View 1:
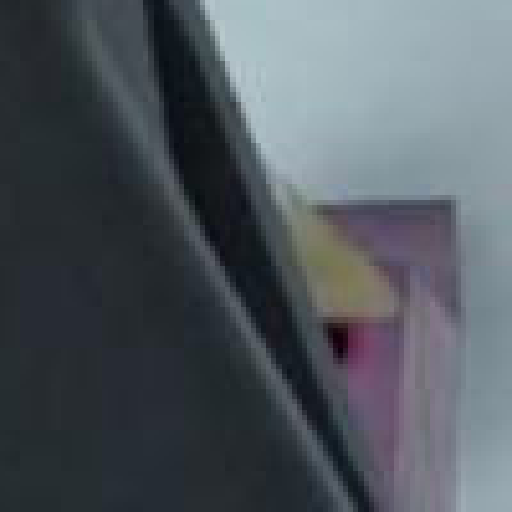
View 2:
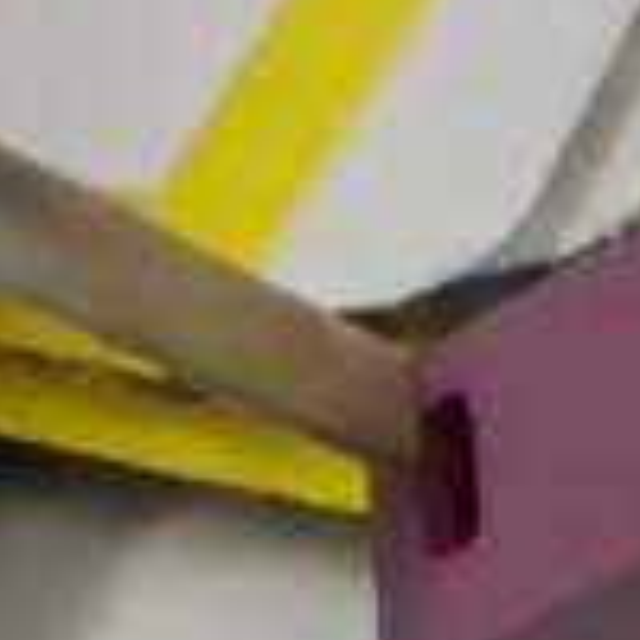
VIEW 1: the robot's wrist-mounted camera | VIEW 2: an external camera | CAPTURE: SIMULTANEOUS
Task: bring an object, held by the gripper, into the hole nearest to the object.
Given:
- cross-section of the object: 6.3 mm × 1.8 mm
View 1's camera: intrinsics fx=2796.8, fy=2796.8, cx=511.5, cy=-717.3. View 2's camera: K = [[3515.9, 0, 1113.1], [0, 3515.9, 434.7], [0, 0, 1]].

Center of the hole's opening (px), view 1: (285, 337)
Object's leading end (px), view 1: (347, 303)
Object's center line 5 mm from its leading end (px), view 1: (325, 282)
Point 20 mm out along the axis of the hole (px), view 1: (201, 253)
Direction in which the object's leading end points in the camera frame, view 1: [0.20, 0.53, 0.82]
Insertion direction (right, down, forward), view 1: [0.15, 0.53, 0.83]
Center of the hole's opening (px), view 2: (447, 475)
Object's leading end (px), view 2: (396, 414)
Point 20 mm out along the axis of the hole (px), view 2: (77, 273)
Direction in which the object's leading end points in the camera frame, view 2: [0.53, 0.34, 0.78]
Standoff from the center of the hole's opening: 0.7 mm
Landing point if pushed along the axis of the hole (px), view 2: (408, 420)
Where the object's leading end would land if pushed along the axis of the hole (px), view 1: (350, 305)

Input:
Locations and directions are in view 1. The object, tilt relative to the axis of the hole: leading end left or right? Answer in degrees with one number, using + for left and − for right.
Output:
-3

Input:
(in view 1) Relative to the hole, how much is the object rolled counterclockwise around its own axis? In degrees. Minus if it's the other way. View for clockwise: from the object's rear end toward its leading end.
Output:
+1

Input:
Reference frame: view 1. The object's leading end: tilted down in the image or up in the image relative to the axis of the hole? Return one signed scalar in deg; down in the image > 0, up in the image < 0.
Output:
0

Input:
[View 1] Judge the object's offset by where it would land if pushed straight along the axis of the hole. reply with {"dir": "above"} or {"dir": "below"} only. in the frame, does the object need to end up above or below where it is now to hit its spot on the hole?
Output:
{"dir": "below"}

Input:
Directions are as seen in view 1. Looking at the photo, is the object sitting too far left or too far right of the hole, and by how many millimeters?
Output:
Too far right, 3.8 mm

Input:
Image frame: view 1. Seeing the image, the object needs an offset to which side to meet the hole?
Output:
The left

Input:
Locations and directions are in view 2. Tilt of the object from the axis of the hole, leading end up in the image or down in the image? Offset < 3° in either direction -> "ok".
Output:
ok
